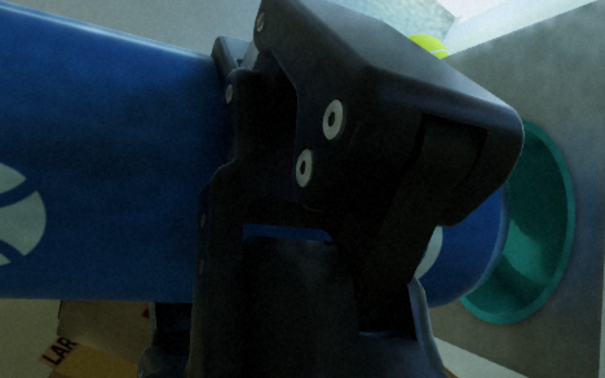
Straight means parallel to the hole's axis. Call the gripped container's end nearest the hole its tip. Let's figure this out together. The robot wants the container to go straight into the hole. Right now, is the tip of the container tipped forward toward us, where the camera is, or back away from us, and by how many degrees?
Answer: Back away from us, 3 degrees.
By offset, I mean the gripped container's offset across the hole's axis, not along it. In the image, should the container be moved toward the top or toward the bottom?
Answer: Top
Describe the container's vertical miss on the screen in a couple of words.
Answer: Too far down
